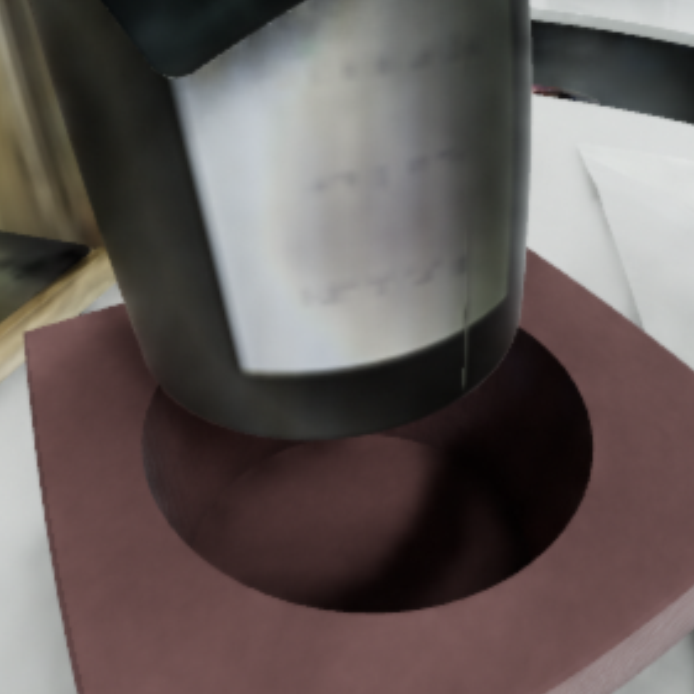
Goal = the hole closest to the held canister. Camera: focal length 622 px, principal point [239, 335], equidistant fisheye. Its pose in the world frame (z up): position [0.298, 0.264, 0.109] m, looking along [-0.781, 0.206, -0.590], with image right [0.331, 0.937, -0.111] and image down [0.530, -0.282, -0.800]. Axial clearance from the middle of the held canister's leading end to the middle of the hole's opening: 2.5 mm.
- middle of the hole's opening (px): [369, 407]
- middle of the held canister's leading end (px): [329, 310]
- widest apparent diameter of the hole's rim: 451 px
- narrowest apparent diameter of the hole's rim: 326 px
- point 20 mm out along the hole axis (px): [371, 288]
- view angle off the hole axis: 47°
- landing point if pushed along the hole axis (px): [329, 322]
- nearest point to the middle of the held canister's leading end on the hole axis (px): [369, 395]
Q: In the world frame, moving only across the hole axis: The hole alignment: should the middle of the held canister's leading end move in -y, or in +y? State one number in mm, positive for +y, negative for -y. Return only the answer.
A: -4
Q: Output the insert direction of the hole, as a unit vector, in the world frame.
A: [0.00, 0.00, -1.00]
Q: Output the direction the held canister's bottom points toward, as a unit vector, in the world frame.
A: [0.03, 0.07, -1.00]
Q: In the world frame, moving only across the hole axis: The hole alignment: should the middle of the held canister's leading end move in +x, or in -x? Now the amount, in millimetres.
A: +x, 21 mm
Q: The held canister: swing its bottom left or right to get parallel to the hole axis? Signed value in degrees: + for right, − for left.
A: -4
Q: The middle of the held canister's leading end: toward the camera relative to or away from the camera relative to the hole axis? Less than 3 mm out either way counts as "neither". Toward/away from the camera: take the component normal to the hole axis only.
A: away
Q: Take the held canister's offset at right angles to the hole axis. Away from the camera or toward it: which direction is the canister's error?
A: Away from the camera.
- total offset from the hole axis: 22 mm
